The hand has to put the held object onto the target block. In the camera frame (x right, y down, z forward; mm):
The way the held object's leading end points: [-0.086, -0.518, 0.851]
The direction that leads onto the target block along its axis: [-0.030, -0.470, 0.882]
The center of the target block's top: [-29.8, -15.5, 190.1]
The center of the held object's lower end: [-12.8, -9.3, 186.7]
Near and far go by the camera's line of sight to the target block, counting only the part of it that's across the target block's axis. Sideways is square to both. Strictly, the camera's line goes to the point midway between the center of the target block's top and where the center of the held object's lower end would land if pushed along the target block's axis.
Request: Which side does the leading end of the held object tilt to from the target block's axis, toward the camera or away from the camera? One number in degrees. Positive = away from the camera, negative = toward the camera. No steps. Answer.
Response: -2.5
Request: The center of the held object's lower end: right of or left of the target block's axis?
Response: Right
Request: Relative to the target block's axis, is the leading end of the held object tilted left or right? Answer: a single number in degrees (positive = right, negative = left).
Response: -3.8
